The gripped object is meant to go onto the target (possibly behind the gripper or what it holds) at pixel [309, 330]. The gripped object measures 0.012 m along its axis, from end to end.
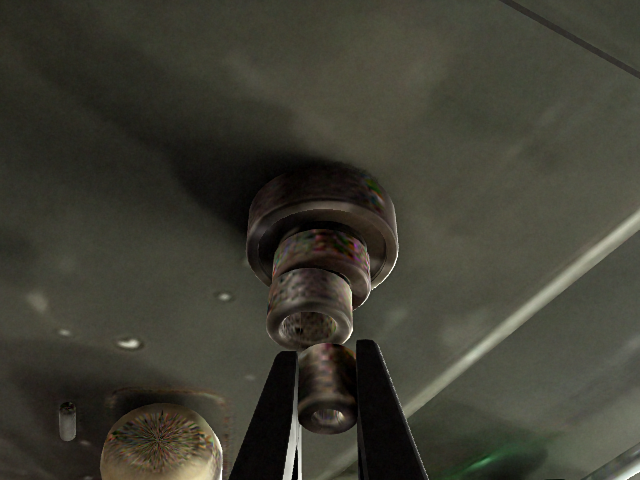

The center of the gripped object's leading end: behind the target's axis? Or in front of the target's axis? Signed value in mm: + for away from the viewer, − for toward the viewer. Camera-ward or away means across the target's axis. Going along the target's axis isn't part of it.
2.3
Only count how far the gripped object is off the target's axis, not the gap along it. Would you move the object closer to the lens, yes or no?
Yes
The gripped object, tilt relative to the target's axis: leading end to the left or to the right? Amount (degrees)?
0°
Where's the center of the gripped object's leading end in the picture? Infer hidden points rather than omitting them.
(328, 359)
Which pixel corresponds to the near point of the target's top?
(309, 303)
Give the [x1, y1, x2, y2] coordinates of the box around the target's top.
[265, 303, 353, 356]
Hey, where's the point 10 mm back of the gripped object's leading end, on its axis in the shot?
(328, 407)
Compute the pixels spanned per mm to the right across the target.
5.5
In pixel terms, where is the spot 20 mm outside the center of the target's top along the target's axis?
(308, 430)
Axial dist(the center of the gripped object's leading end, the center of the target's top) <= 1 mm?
No
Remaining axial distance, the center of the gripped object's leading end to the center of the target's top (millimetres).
4.7 mm
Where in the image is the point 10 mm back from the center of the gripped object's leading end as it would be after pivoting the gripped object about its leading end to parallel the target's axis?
(328, 408)
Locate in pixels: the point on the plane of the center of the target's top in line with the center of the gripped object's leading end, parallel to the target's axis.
(327, 338)
